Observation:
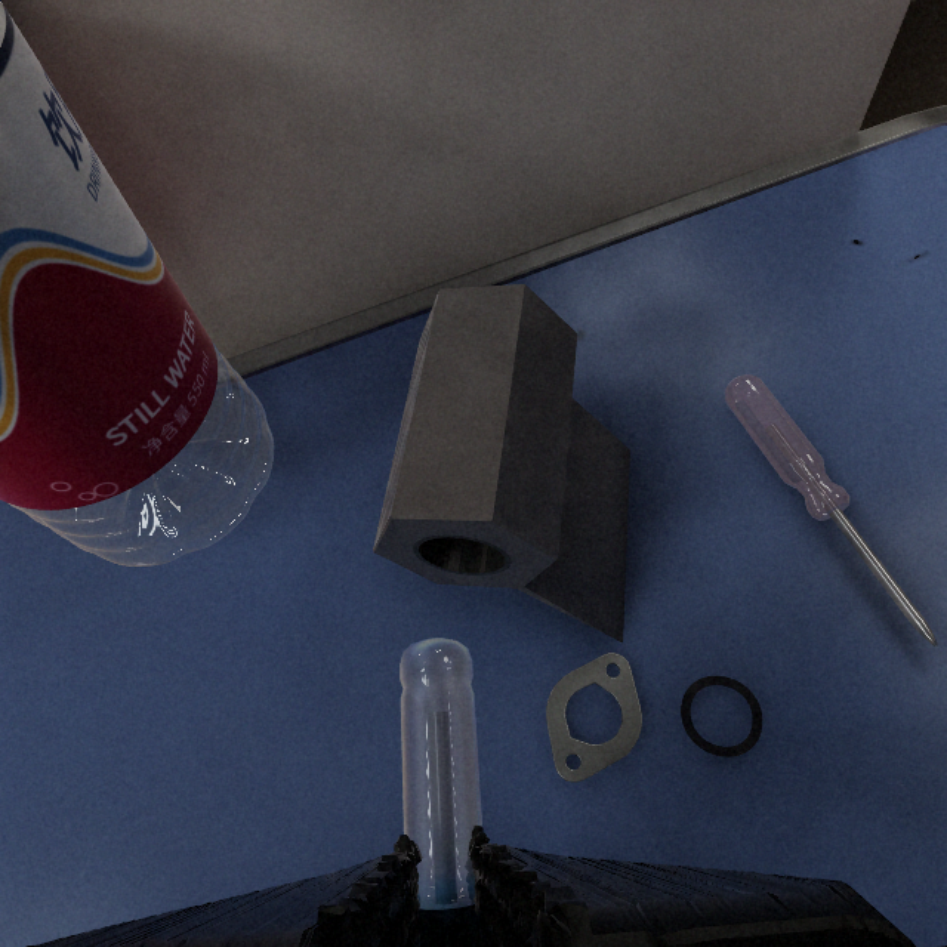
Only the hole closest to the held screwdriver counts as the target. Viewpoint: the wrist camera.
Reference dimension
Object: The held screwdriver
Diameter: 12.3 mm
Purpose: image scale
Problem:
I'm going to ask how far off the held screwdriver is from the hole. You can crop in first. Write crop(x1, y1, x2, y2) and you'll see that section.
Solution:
crop(160, 460, 640, 940)
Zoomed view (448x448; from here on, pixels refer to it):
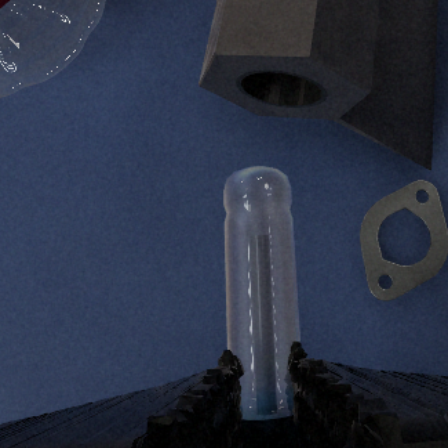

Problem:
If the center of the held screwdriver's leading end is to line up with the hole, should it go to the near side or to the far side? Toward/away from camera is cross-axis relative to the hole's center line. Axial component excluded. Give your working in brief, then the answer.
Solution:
Leading end at x=256, y=167, hole at x=281, y=89
Gap along the axis ≈ 18.9 mm
Pushed straight in, it lands at x=272, y=73
Its miss has a component of 14.5 px to the near side
Scale that way ≈ 1.92 px/mm
Offset = 14.5 / 1.92 = 7.6 mm
Answer: Far side

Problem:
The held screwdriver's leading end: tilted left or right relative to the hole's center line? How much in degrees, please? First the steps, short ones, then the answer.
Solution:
Leading end at x=256, y=167
30 mm back along its center line: x=264, y=348
If it were straight, that would be at x=226, y=347
The difference has a component of 37.8 px right
At about 6.05 px/mm, that's 37.8 / 6.05 = 6.2 mm
Its rear end leans asin(6.2 / 30) = 12° that way, so its leading end points left
Answer: Left, 12 deg

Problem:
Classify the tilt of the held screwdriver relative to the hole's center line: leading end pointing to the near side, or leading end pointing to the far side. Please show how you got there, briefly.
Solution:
If it were straight, the held screwdriver would be seen about 75° from end-on
It's seen about 81° from end-on
Its rear end leans 81 - 75 = 6° to the far side, so its leading end points to the near side
Answer: Near side

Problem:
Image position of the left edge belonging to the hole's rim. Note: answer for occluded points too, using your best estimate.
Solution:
x=240, y=83

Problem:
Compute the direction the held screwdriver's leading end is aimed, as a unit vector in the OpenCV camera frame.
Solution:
[-0.06, -0.93, 0.37]
